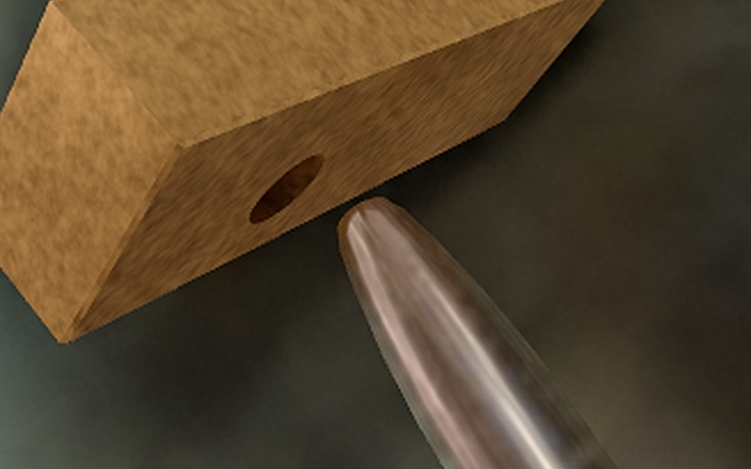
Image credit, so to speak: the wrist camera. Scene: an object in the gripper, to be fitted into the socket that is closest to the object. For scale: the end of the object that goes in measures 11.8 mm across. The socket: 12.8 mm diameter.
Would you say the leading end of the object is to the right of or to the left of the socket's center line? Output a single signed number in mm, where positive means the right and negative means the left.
4.6
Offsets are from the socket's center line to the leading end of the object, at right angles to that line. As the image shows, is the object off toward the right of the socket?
Yes
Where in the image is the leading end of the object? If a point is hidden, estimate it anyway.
(359, 211)
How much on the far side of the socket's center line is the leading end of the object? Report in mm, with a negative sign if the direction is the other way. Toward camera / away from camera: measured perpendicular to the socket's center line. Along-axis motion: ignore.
-13.5
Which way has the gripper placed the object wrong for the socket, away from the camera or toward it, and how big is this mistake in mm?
Toward the camera, 13.5 mm.
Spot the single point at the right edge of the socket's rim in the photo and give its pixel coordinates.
(324, 155)
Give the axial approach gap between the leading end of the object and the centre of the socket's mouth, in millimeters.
11.4 mm
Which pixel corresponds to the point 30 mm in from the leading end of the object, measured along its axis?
(508, 440)
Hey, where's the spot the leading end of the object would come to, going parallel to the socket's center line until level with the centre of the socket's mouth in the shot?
(294, 141)
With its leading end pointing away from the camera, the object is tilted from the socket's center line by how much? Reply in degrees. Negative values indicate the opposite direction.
11
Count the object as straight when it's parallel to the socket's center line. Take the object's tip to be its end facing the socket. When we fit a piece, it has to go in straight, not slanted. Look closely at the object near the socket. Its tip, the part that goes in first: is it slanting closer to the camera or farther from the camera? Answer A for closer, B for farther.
B
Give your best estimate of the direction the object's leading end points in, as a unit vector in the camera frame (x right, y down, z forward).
[-0.44, -0.75, 0.50]
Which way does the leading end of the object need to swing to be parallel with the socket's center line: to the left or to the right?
left
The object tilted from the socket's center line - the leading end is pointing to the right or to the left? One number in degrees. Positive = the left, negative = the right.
-10
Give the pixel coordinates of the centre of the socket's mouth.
(287, 189)
